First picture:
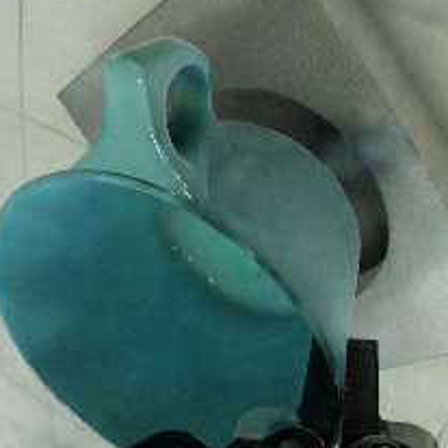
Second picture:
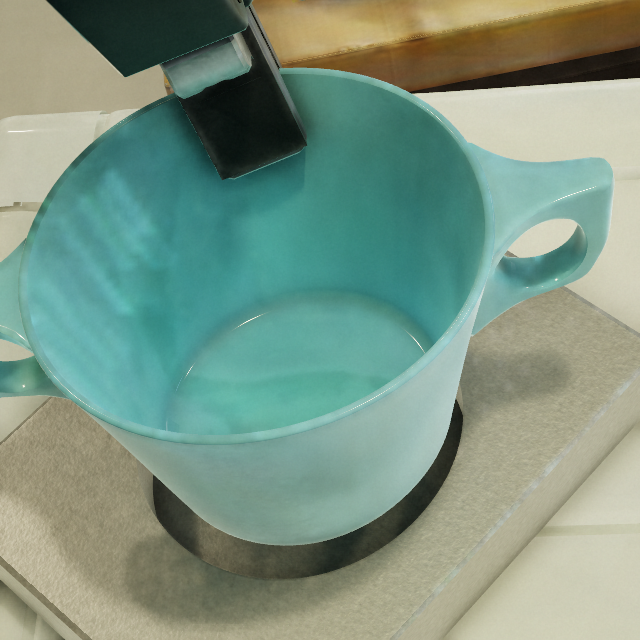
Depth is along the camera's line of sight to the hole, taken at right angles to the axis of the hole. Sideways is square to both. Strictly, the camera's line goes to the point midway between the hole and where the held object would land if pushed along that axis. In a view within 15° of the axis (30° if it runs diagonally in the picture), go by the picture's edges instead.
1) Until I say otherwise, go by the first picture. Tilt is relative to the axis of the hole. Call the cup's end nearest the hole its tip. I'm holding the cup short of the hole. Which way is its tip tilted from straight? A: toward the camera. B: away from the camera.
B
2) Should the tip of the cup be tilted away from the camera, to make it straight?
No
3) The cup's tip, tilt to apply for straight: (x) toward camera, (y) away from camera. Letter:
x
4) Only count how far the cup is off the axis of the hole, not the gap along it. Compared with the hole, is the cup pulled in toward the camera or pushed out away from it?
Pushed out
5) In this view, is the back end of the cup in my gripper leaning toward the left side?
No
